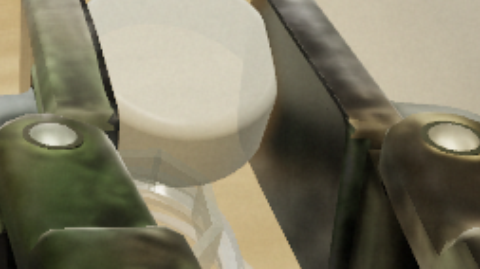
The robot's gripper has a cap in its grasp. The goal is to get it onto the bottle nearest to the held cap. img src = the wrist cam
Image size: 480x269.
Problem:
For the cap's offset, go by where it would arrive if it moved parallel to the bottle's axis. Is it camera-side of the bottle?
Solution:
No.
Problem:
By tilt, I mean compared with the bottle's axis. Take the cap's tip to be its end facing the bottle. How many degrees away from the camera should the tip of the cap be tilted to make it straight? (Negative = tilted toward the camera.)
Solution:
-5°
